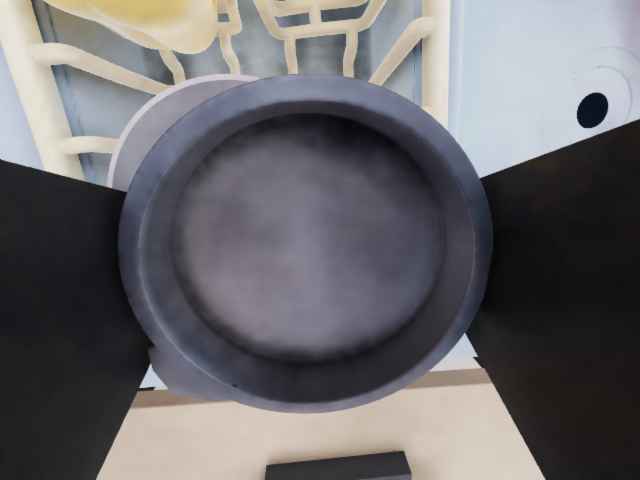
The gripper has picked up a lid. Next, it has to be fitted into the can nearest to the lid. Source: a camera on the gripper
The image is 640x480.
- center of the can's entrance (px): [239, 215]
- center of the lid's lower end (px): [310, 257]
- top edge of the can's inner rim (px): [229, 78]
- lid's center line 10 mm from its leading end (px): [311, 279]
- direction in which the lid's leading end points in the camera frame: [-0.04, -0.36, 0.93]
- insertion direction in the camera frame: [-0.05, -0.27, 0.96]
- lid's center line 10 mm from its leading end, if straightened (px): [311, 274]
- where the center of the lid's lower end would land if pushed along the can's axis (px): [310, 243]
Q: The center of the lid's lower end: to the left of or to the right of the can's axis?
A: right
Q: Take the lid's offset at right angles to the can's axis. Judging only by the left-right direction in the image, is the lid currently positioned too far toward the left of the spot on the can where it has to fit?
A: No
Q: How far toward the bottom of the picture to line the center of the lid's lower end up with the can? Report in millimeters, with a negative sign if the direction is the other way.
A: -7.6
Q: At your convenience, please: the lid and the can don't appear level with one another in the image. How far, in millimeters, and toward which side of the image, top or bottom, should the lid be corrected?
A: Toward the top, 7.6 mm
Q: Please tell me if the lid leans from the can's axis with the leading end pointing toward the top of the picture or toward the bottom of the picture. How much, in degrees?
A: up, 5°
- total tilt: 5°
